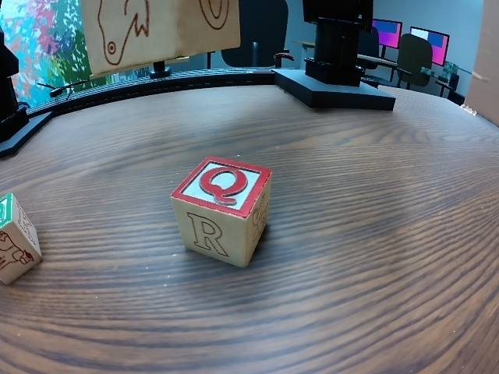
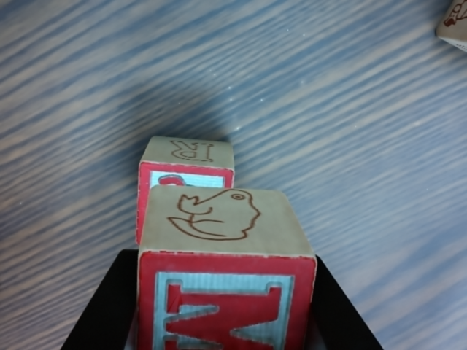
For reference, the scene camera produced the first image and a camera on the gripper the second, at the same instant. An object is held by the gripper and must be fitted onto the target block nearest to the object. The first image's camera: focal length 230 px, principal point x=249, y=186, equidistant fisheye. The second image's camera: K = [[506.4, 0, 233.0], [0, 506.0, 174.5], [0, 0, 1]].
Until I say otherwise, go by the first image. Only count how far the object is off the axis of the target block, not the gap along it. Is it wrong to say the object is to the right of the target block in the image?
Yes
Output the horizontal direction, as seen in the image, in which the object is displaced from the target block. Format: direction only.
left
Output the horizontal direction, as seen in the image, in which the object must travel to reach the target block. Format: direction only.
right
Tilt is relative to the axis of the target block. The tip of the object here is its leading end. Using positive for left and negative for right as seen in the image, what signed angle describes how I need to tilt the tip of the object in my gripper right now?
3°
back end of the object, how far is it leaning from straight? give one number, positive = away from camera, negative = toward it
+2°
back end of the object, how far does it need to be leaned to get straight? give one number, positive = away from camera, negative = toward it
-2°
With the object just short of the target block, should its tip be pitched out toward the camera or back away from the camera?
Back away from the camera
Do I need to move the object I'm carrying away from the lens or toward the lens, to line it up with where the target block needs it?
I need to move it away from the lens.
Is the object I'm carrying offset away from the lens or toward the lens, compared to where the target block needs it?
It's offset toward the lens.
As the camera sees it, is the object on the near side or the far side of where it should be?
the near side
